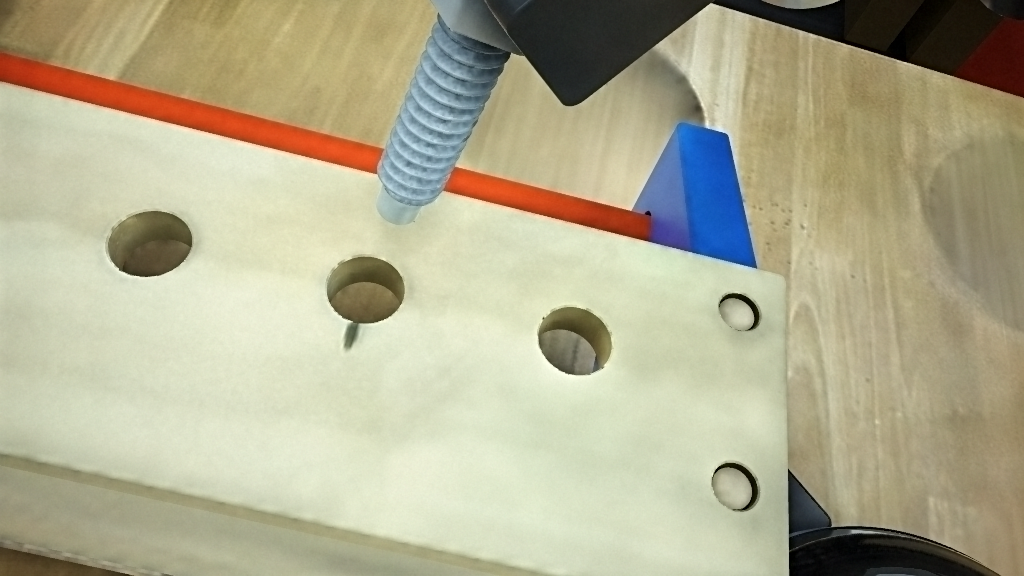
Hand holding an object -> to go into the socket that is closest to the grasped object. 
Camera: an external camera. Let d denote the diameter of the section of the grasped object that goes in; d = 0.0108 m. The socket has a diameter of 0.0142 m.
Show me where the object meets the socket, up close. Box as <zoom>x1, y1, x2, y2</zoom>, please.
<zoom>200, 0, 660, 460</zoom>
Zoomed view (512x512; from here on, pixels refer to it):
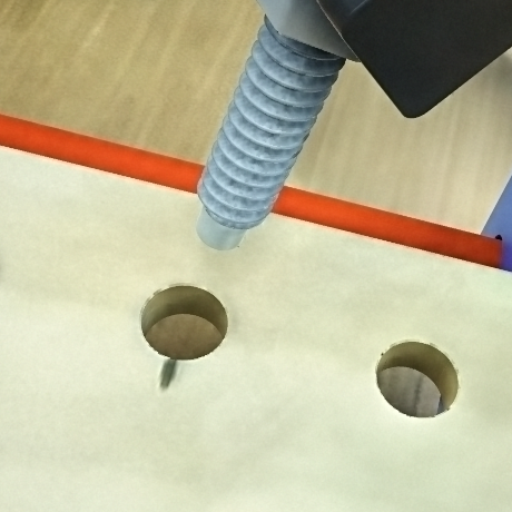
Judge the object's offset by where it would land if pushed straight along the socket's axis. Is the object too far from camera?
Yes
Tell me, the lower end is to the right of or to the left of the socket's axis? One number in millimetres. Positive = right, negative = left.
4
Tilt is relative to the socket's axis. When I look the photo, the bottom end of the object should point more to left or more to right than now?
right
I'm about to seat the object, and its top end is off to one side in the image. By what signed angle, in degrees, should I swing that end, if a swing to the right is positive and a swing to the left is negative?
-13.8°
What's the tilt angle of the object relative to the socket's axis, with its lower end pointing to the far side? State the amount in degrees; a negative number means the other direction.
-7.7
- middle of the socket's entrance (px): x=184, y=321
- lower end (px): x=218, y=233
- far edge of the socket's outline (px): x=187, y=284
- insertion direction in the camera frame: [-0.17, 0.49, 0.85]
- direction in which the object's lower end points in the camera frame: [-0.40, 0.57, 0.72]
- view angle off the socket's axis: 29.4°
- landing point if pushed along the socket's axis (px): x=212, y=304
